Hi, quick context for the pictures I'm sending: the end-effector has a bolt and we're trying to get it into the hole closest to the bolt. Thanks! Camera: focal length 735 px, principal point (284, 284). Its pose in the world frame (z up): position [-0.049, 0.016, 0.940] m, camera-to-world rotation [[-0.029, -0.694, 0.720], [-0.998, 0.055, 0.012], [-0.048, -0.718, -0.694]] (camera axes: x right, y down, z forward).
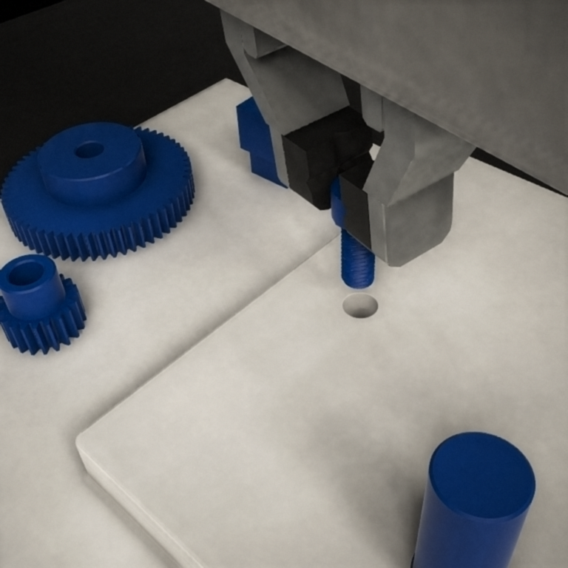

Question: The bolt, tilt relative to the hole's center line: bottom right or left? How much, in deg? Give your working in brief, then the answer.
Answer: Bottom at (357, 277)
10 mm back along its center line: (358, 247)
If it were straight, that would be at (358, 247)
The difference has a component of 0.3 px left
At about 4.23 px/mm, that's 0.3 / 4.23 = 0.1 mm
Its back end leans asin(0.1 / 10) = 1° that way, so its bottom points right
Answer: Right, 1 deg

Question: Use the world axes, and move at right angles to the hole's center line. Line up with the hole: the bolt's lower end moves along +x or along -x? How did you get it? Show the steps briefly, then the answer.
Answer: Move right ≈ 0.9 mm, along [-0.12, -0.99, 0.00]
Move farther from the camera ≈ 1.6 mm, along [0.99, -0.12, 0.00]
x: 0.9 × -0.12 + 1.6 × 0.99 = 1.5 mm
Answer: +x

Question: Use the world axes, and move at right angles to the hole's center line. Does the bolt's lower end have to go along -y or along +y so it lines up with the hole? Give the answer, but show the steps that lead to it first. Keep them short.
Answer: Move right ≈ 0.9 mm, along [-0.12, -0.99, 0.00]
Move farther from the camera ≈ 1.6 mm, along [0.99, -0.12, 0.00]
y: 0.9 × -0.99 + 1.6 × -0.12 = -1.1 mm
Answer: -y

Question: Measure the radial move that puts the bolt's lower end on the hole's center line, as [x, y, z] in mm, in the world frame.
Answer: [1.5, -1.1, 0.0]

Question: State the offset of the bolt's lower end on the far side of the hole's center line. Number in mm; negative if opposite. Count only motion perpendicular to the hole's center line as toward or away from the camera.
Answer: -1.6

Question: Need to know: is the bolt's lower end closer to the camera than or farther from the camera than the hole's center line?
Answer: Closer

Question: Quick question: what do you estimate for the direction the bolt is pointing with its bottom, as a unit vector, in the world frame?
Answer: [0.02, -0.01, -1.00]

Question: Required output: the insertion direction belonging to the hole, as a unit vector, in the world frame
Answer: [0.00, 0.00, -1.00]
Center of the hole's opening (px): (360, 305)
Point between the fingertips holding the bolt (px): (361, 216)
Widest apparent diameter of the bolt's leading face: 33 px
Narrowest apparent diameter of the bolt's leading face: 23 px
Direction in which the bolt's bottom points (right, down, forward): [0.06, 0.70, 0.71]
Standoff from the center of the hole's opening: 11.3 mm
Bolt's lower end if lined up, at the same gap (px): (361, 273)
